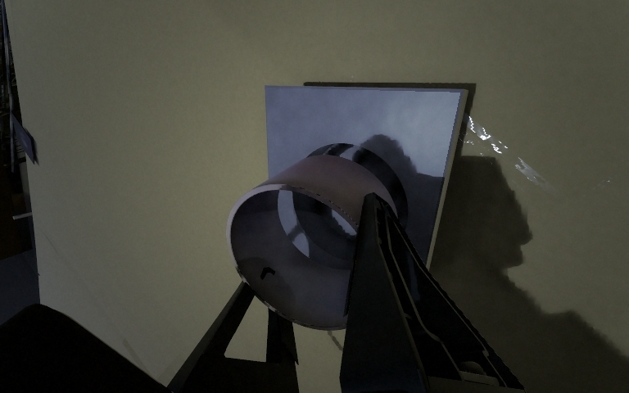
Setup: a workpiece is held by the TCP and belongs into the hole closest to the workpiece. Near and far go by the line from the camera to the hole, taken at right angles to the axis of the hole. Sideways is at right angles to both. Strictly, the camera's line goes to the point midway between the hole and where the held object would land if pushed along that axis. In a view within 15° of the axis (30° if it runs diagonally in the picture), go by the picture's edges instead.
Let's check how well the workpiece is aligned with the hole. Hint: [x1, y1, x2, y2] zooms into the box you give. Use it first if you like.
[240, 100, 490, 350]
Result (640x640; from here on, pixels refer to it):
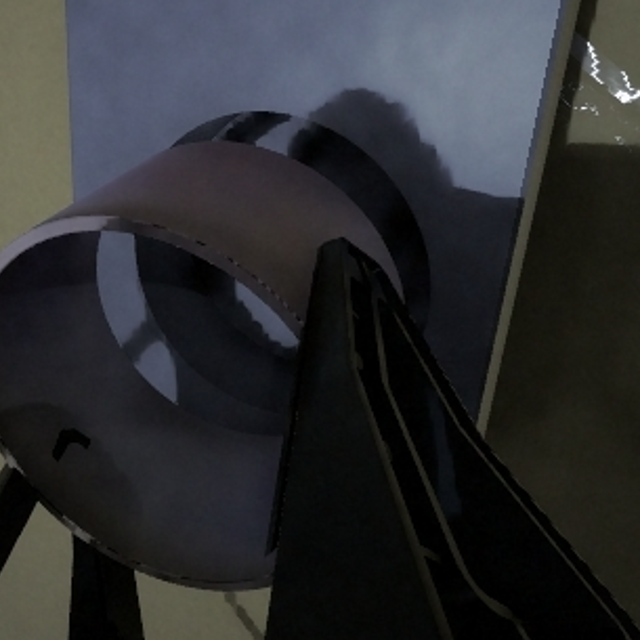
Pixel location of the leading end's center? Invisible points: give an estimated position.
(232, 304)
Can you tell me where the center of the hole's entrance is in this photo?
(265, 272)
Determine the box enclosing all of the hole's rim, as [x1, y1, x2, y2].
[134, 111, 430, 416]
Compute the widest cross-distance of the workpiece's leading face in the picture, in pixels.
340
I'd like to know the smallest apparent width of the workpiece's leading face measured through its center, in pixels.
276
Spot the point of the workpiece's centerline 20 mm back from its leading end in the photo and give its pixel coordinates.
(199, 345)
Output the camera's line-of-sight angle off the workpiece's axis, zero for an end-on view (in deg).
36
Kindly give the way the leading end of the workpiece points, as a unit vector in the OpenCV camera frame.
[0.41, -0.39, 0.83]
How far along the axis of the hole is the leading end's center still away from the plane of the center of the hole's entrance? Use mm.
14.4 mm
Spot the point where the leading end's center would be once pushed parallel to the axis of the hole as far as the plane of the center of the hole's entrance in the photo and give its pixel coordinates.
(257, 284)
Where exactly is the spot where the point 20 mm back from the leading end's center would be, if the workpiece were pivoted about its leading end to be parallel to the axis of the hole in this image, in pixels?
(190, 338)
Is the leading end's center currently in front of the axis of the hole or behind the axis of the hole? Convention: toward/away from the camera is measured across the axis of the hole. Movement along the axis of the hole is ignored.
behind
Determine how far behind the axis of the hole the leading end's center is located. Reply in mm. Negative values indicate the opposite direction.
4.1
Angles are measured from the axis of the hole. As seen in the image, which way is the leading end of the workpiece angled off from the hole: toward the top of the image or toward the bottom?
top
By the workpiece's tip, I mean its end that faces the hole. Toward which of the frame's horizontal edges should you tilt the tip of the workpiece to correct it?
Toward the bottom edge
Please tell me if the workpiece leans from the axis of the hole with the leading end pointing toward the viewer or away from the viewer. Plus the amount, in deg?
2 degrees away
